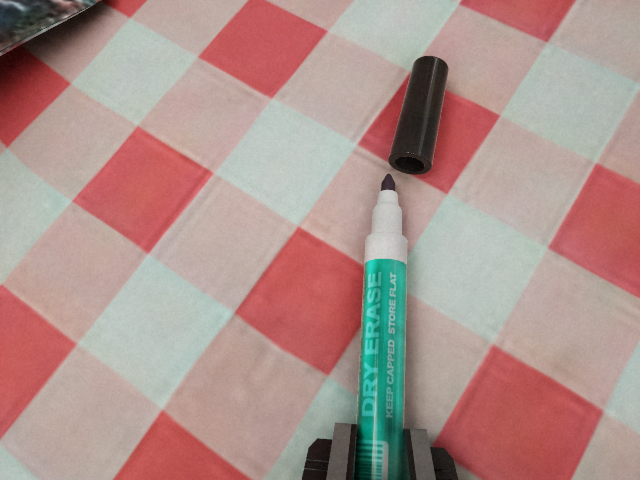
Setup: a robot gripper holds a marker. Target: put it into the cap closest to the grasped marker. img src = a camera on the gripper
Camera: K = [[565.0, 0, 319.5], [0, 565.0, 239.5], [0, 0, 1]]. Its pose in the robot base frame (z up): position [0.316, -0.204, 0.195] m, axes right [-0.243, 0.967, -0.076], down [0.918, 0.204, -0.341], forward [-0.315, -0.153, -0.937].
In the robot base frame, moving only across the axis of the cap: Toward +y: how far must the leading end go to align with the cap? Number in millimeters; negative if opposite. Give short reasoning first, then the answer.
Move to the right ≈ 6.7 mm, along [0.00, 1.00, -0.05]
Move away from the viewer ≈ -0.7 mm, along [0.00, -0.05, -1.00]
y: 6.7 × 1.0 + -0.7 × -0.05 = 6.7 mm
Answer: 6.7
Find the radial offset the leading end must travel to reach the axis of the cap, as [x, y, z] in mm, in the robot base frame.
[0.0, 6.7, 0.3]
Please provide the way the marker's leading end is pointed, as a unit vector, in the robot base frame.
[-0.98, -0.17, -0.05]
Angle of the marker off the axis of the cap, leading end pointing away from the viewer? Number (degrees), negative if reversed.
3
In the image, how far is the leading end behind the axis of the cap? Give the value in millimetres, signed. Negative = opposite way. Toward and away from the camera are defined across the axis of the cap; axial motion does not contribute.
0.7
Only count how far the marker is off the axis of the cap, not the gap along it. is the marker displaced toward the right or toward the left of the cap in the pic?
toward the left
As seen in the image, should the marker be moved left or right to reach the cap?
Right
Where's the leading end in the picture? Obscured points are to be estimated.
[388, 174]
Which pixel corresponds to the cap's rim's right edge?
[424, 167]
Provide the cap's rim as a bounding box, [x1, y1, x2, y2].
[395, 156, 424, 171]
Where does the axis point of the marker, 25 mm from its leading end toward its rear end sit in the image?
[386, 236]
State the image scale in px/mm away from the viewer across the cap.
1.3
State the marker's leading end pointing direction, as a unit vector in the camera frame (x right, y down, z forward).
[0.08, -0.92, 0.38]
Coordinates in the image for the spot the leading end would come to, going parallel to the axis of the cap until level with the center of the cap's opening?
[391, 161]
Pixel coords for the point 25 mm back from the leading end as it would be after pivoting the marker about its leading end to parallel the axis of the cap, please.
[374, 235]
